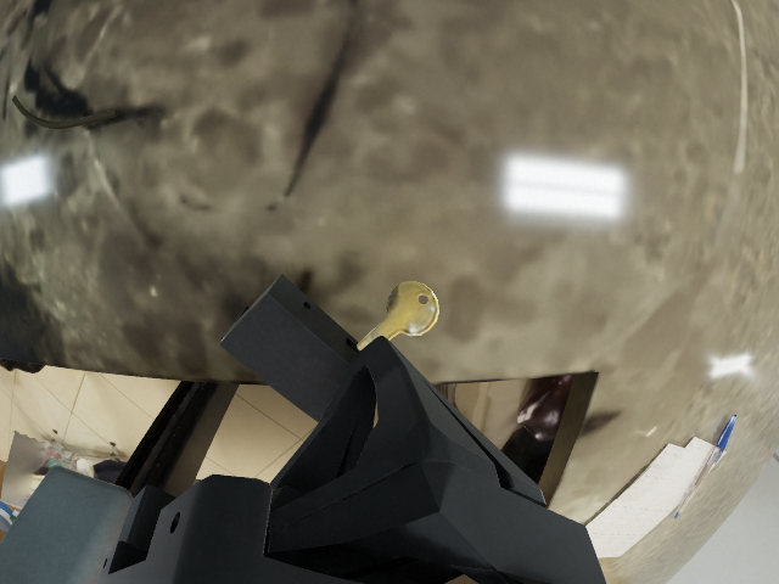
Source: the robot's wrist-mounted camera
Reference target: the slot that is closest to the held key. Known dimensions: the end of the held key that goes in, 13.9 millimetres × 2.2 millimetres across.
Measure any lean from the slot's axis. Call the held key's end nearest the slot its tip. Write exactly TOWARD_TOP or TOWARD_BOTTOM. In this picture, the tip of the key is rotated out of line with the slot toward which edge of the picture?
TOWARD_BOTTOM
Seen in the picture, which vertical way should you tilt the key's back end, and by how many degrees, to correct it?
Down, 6°
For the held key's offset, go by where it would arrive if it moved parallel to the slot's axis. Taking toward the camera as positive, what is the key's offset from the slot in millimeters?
5.2 mm
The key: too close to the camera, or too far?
Too close
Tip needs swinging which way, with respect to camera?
Away from the camera.
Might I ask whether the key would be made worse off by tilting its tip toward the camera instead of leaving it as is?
Yes
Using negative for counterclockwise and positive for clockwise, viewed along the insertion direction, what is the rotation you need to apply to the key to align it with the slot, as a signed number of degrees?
-19°
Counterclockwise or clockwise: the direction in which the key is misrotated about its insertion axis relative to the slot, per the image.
clockwise
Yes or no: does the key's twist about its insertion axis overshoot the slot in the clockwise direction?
Yes
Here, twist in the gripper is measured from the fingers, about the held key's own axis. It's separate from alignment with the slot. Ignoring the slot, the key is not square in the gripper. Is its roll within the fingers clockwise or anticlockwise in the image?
Clockwise
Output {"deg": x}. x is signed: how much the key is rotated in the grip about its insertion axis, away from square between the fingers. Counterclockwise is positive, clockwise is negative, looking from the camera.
{"deg": -26}
